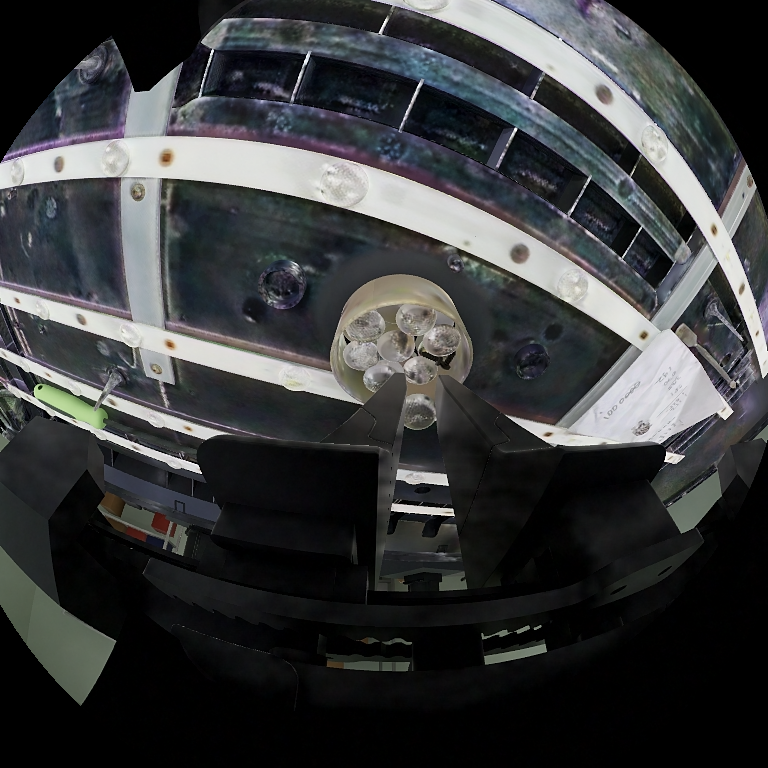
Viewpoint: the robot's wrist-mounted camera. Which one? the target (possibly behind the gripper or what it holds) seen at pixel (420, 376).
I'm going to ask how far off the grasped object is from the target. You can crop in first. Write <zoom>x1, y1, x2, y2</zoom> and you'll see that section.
<zoom>350, 330, 460, 440</zoom>
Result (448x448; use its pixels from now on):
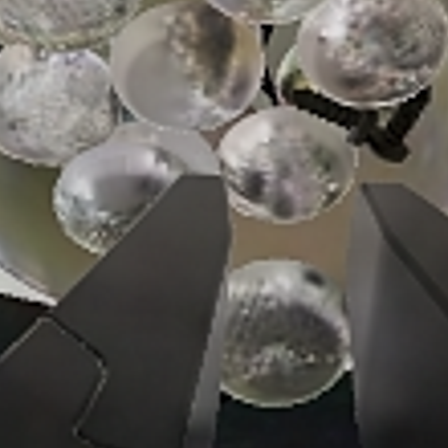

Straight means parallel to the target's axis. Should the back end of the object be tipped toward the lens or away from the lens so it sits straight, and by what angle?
Away from the lens, 20°

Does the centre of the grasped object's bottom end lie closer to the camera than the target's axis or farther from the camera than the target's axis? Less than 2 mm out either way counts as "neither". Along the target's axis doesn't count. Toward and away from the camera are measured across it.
neither

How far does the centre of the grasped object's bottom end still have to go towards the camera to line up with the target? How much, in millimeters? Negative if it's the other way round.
0.2

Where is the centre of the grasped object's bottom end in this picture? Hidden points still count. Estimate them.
(275,329)

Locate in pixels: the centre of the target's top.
(288,187)

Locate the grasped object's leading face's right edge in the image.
(356,319)

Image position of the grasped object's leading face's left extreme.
(194,339)

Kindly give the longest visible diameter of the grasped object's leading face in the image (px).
163

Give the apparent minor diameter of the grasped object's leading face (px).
140

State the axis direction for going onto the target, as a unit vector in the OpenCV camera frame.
[0.00, -0.71, 0.71]

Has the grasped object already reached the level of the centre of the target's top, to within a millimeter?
no

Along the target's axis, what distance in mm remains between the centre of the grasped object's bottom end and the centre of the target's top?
19.1 mm

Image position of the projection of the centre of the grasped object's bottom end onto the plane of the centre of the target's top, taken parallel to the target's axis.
(261,192)

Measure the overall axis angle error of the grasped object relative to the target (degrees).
20
